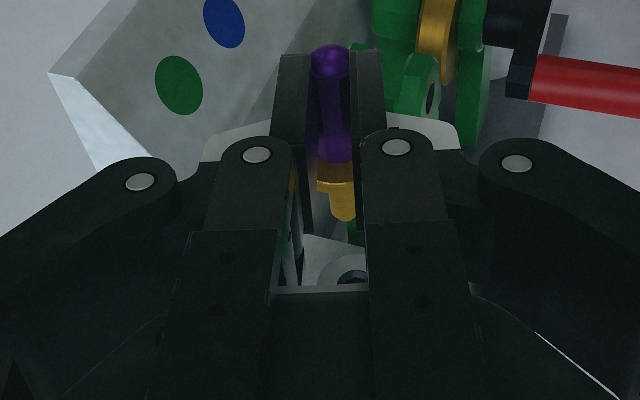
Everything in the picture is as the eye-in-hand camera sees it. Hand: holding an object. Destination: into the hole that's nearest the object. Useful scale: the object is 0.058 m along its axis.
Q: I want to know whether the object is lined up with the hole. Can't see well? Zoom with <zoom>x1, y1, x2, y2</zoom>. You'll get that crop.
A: <zoom>220, 120, 490, 390</zoom>
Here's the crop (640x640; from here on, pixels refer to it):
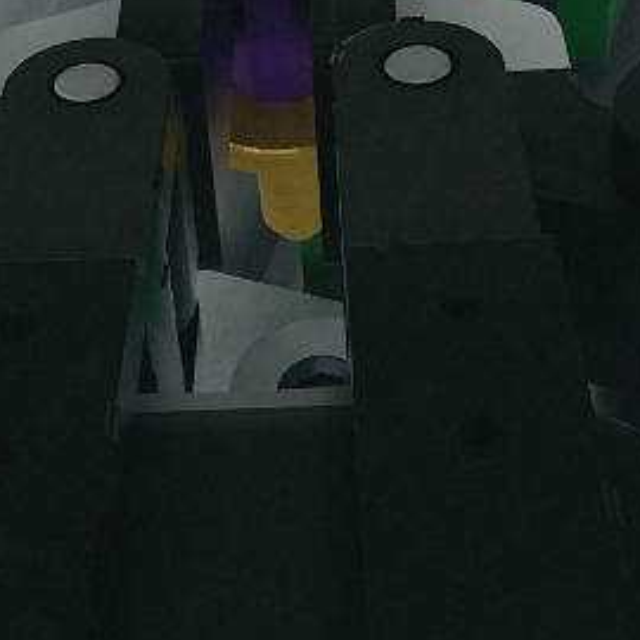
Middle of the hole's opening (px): [321, 393]
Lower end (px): [298, 224]
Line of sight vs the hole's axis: 32 degrees
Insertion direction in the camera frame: [0.10, 0.63, 0.77]
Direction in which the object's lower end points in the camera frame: [0.09, 0.61, 0.78]
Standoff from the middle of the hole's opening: 43.1 mm
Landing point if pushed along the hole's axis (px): [321, 419]
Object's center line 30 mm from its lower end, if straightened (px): [278, 45]

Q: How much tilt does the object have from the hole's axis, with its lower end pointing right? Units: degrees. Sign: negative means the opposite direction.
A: -1

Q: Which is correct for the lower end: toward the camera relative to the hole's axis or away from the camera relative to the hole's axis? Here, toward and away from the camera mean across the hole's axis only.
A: Toward

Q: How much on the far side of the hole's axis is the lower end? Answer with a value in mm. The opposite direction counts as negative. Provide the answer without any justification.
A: -4.1
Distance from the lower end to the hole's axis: 4.1 mm
